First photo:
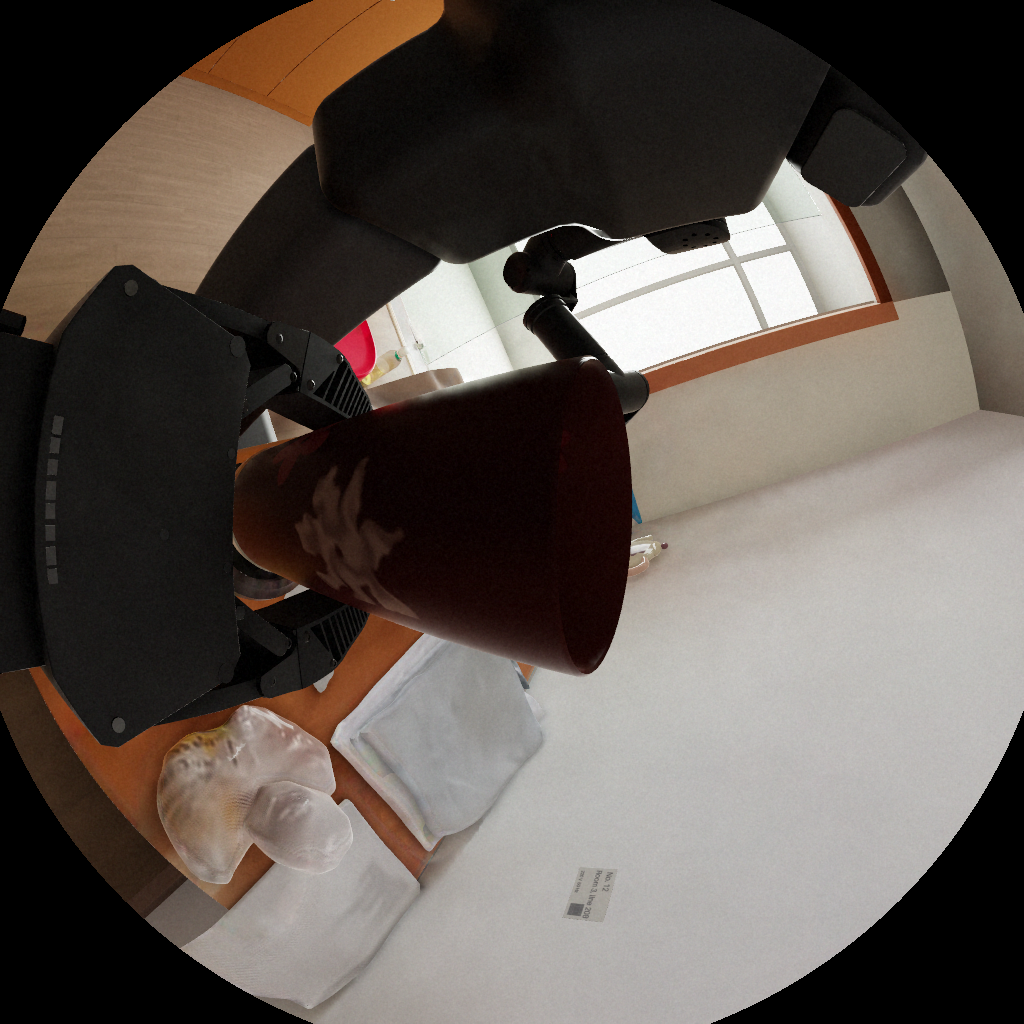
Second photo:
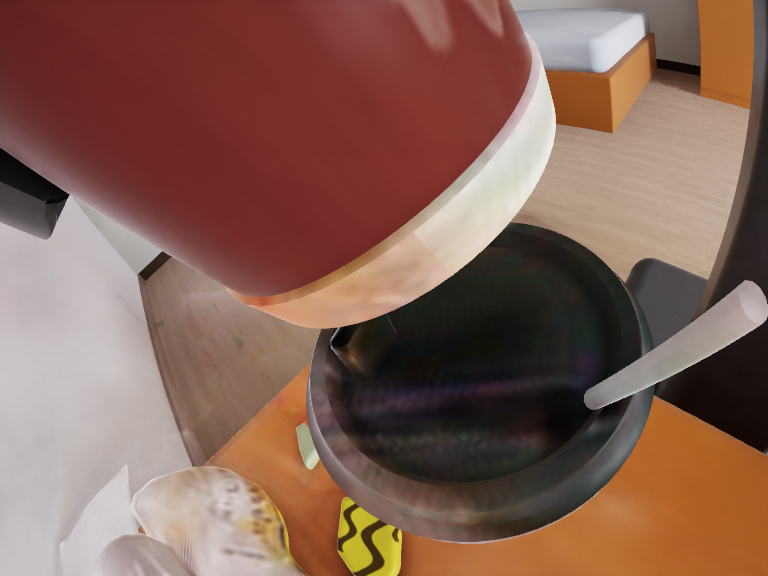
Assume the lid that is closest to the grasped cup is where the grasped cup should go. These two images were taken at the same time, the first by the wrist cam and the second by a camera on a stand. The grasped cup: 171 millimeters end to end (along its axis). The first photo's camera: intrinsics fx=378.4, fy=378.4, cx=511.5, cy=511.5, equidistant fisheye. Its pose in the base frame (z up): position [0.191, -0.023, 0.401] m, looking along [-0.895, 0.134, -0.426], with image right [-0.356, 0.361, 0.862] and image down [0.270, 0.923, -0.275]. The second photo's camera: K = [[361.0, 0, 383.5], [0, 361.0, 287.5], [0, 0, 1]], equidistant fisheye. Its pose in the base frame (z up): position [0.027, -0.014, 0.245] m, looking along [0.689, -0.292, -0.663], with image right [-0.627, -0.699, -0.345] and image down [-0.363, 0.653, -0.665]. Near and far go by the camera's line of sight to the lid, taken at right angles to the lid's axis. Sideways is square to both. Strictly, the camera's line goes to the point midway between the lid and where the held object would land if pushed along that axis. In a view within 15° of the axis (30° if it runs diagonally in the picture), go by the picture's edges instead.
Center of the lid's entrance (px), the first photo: (264, 525)
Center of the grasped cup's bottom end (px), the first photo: (276, 509)
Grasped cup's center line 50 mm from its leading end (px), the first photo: (326, 510)
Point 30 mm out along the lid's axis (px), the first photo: (285, 512)
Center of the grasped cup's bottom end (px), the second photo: (383, 168)
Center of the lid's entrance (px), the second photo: (465, 330)
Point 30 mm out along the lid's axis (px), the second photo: (432, 228)
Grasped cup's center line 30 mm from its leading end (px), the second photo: (267, 45)
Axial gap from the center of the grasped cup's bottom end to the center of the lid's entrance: 38.9 mm
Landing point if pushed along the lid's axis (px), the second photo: (437, 304)
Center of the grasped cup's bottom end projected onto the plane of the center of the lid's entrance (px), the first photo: (249, 527)
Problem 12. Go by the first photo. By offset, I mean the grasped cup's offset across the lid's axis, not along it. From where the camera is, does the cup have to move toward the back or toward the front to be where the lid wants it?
back
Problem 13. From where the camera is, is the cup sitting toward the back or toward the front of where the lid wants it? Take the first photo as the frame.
front
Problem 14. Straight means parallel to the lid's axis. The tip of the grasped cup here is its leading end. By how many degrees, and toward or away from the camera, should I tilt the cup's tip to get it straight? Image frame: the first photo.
8.4 degrees, toward the camera.
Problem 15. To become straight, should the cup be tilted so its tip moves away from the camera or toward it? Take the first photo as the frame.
It should be tilted so its tip moves toward the camera.
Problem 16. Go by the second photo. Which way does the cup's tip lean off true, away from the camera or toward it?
Away
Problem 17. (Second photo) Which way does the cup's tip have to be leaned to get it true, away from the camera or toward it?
Toward
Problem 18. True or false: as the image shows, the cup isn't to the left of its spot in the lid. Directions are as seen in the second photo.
False
